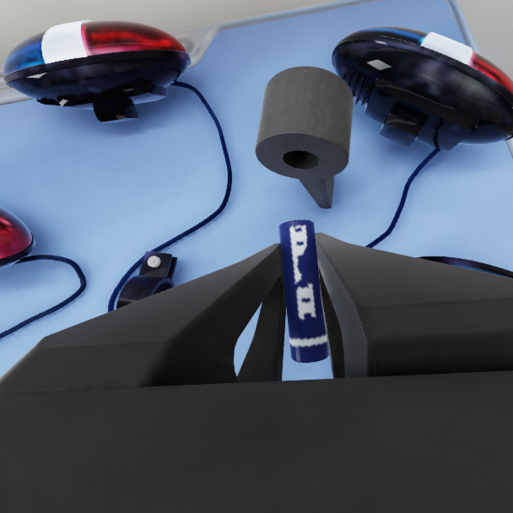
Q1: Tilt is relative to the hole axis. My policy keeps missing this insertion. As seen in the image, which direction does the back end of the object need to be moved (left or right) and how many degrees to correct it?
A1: Left, 13 degrees
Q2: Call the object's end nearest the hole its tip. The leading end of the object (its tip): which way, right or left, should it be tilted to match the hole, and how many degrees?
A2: Right, 13°
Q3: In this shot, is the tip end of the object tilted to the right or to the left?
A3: It's tilted to the left.
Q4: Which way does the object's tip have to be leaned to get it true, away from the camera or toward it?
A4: Away
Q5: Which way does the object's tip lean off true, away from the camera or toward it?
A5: Toward
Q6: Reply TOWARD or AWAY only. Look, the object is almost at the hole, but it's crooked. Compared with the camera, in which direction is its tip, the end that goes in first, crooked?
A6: TOWARD
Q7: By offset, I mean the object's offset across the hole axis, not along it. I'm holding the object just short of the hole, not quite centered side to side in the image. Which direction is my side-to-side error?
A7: Rightward.
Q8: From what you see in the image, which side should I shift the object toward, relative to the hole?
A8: The left
